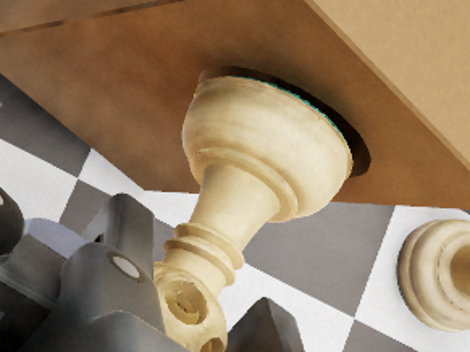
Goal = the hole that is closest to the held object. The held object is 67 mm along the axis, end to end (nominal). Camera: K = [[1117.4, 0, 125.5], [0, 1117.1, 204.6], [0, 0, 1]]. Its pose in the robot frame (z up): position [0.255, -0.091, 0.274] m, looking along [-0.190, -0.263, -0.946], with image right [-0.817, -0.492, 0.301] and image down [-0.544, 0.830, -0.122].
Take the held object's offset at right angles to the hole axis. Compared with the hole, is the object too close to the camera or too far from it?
Too close
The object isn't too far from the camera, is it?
No, it isn't.
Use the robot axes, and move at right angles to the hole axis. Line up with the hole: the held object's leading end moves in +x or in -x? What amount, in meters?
0.0023 m -x
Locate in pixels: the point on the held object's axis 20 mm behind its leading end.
(220,224)
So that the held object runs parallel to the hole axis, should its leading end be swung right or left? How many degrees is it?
0°
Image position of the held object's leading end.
(273,129)
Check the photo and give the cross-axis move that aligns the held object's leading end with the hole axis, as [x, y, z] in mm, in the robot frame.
[-2.3, 0.0, -4.8]
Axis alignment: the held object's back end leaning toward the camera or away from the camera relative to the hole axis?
Toward
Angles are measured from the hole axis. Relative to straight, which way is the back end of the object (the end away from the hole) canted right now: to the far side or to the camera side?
Camera side
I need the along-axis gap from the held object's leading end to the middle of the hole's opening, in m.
0.0036
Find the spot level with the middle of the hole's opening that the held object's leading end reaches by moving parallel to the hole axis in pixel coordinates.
(283,111)
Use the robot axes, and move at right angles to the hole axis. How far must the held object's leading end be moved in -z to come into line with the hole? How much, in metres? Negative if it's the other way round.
0.0048
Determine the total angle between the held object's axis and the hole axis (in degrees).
6
